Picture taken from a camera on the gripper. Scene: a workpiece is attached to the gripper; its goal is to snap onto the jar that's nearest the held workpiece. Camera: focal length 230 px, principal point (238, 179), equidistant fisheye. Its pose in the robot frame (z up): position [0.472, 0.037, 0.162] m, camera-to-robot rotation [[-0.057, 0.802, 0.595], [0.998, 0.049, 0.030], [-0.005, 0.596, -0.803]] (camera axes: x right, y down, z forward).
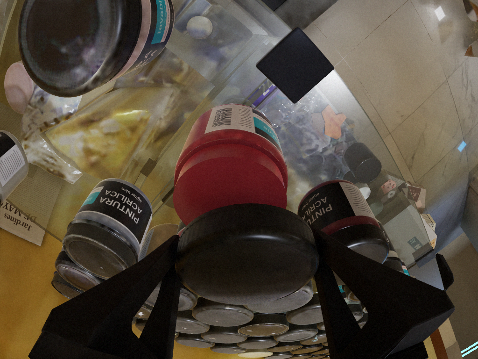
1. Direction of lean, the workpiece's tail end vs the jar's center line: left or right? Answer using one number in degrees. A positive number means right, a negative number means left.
1

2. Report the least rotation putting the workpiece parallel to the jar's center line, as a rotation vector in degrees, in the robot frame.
[1, 1, 0]

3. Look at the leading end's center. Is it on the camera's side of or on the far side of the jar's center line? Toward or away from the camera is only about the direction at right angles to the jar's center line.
far side

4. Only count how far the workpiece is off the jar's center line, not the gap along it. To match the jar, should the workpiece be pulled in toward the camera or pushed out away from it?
Pulled in

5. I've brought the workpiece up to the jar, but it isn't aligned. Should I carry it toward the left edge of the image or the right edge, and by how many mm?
The left edge, 9.1 mm

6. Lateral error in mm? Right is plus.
9.1 mm

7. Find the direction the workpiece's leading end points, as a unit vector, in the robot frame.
[0.01, -0.02, -1.00]

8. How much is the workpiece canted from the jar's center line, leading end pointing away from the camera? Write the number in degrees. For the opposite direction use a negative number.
1

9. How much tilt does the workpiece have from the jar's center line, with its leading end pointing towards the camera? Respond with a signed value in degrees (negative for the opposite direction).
-1

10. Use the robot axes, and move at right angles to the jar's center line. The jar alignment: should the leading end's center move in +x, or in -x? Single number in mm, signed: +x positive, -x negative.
-12.9

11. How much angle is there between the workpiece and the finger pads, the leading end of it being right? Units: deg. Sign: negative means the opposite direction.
0

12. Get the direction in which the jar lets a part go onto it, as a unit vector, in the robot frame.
[0.00, 0.00, -1.00]
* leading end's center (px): (246, 253)
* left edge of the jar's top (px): (173, 205)
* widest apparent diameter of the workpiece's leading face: 135 px
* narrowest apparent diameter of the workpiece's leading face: 81 px
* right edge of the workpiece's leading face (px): (311, 250)
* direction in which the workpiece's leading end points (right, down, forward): [-0.02, -0.59, 0.81]
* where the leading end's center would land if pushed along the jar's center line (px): (246, 223)
